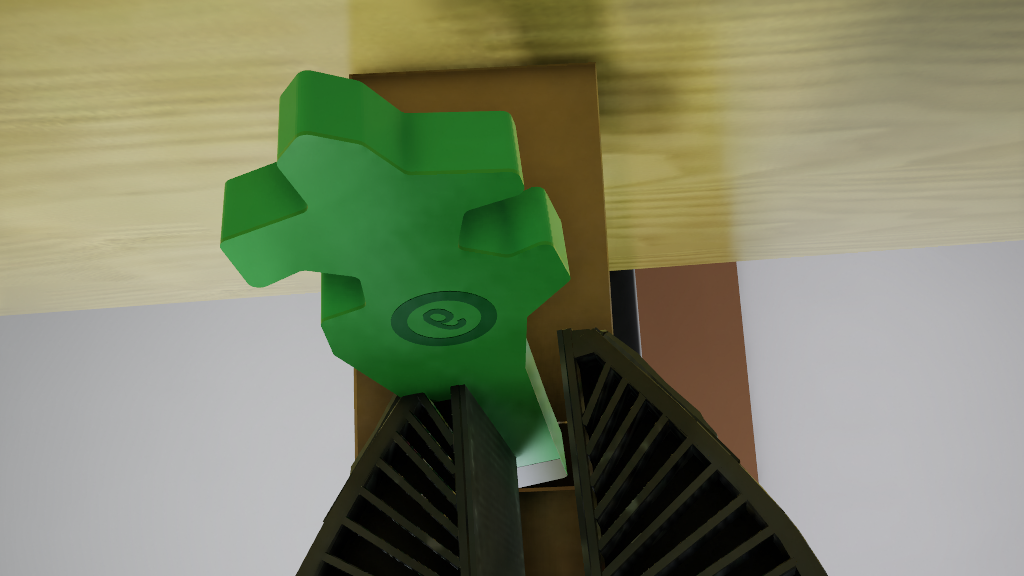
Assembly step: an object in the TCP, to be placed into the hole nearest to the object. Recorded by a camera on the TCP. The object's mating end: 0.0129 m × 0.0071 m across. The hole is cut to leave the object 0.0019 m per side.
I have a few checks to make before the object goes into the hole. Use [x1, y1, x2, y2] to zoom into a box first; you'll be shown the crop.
[430, 236, 770, 576]
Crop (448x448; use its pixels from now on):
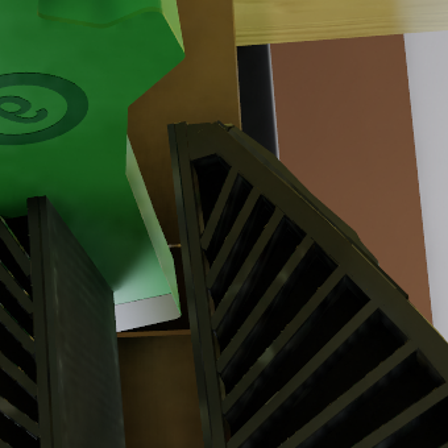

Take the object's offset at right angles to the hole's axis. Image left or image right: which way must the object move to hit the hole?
Image right

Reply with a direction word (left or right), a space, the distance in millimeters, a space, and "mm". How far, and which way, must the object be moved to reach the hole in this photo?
right 1.8 mm

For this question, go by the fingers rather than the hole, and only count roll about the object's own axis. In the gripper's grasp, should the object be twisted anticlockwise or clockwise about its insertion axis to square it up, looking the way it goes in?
Clockwise

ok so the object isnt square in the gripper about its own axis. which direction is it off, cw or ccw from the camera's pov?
ccw

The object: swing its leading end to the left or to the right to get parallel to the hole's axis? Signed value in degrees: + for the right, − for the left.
-10.3

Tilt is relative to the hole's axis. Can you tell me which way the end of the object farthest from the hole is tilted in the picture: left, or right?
Left

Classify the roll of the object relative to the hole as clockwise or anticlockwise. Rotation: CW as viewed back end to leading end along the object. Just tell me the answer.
anticlockwise

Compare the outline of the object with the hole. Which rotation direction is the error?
Counterclockwise

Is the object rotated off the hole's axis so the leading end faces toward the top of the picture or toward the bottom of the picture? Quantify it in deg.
down, 21.3 deg

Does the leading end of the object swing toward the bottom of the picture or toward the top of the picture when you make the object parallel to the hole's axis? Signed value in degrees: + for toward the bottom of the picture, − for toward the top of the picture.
-21.3

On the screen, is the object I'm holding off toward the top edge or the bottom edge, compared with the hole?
bottom

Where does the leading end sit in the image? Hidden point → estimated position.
(124,303)

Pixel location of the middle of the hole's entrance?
(139,291)

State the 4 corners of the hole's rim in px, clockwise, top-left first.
(69,249), (204,243), (209,333), (73,339)

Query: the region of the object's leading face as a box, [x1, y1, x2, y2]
[72, 267, 178, 340]

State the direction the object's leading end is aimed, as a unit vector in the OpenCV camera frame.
[0.20, 0.51, 0.84]

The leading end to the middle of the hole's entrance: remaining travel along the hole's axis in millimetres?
Unclear from nearly end-on: probably 0 to 9 mm. A side view would help.

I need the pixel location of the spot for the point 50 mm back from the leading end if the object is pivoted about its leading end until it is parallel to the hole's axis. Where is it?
(121,318)

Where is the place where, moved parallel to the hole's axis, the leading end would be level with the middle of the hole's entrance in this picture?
(124,302)
